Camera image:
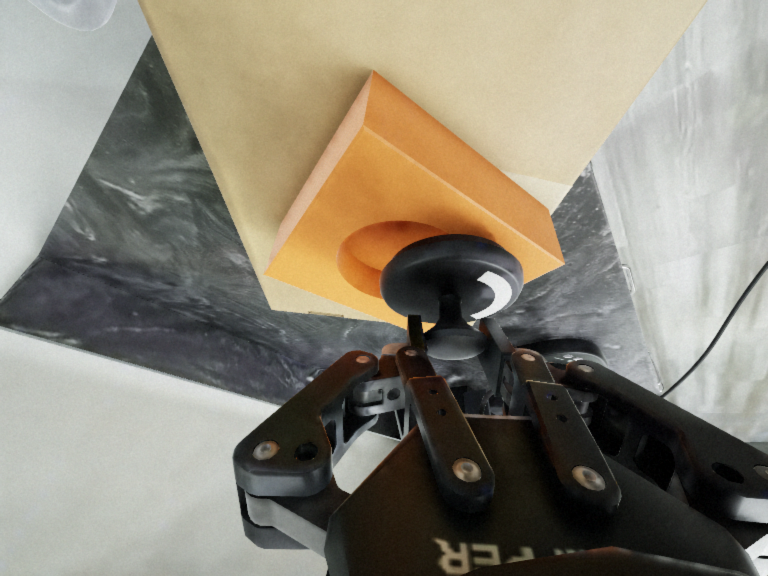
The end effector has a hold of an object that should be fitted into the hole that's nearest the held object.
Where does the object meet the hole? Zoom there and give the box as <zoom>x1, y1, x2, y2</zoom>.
<zoom>230, 20, 690, 480</zoom>
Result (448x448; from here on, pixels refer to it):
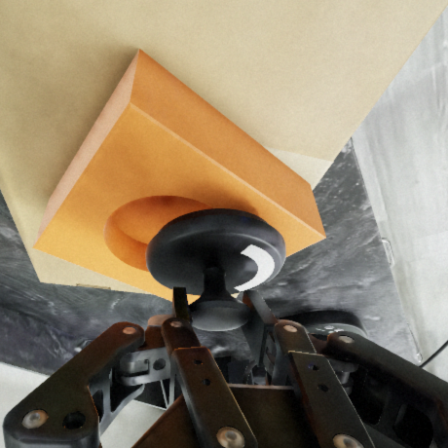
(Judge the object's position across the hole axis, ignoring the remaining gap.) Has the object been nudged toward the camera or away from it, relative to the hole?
Toward it
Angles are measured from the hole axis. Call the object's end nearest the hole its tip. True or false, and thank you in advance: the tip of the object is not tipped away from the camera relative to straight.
True
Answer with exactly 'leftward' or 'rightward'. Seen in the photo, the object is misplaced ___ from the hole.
rightward
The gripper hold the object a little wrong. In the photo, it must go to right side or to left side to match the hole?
Left side
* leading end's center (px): (212, 246)
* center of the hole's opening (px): (166, 241)
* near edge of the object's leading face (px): (216, 208)
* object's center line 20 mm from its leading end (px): (214, 277)
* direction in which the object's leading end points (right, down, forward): [0.05, -0.86, 0.50]
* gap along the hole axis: 7 mm
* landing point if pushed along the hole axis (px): (211, 236)
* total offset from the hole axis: 27 mm
